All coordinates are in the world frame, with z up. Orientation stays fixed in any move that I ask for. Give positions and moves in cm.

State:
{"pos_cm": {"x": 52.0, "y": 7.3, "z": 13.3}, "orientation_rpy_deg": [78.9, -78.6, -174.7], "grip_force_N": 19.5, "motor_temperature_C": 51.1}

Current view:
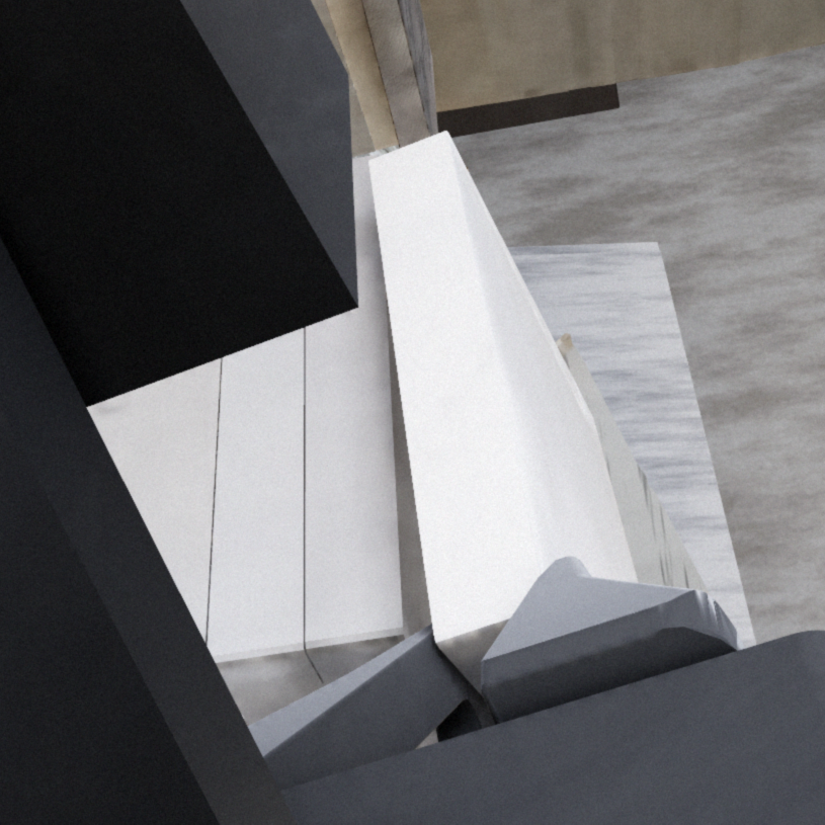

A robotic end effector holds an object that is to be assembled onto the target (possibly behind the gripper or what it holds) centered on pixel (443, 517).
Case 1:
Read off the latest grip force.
19.5 N
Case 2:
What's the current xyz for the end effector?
{"x": 52.0, "y": 7.3, "z": 13.3}
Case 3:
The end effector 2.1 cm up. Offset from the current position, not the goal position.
{"x": 0.0, "y": 0.0, "z": 2.1}
